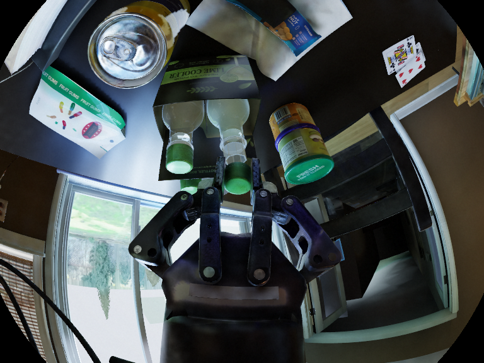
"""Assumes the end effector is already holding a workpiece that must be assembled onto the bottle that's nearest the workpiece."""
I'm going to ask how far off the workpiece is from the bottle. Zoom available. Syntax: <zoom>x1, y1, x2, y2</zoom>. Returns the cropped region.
<zoom>190, 120, 290, 220</zoom>
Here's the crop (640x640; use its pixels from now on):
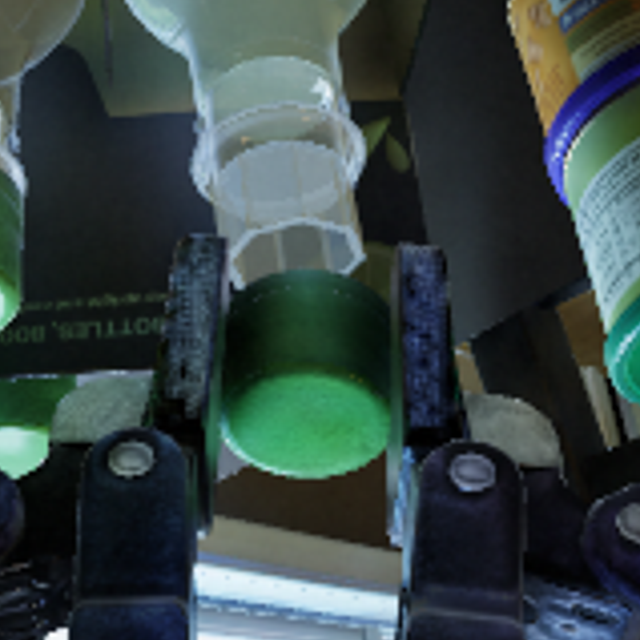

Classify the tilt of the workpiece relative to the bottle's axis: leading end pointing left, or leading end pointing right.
right

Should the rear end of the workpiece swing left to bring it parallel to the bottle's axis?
no

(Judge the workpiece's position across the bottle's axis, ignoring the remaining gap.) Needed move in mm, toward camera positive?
8.2 mm

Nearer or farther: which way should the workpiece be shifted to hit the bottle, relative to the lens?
Nearer

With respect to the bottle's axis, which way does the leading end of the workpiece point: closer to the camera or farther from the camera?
farther

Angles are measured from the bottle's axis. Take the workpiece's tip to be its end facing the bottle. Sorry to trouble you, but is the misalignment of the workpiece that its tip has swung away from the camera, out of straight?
Yes
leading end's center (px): (308, 333)
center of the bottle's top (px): (293, 259)
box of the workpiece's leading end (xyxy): [219, 267, 397, 391]
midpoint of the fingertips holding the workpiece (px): (312, 288)
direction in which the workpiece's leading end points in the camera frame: [0.01, -0.75, 0.66]
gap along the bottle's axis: 7.7 mm
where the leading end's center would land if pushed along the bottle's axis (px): (301, 288)
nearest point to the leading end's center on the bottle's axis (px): (300, 305)
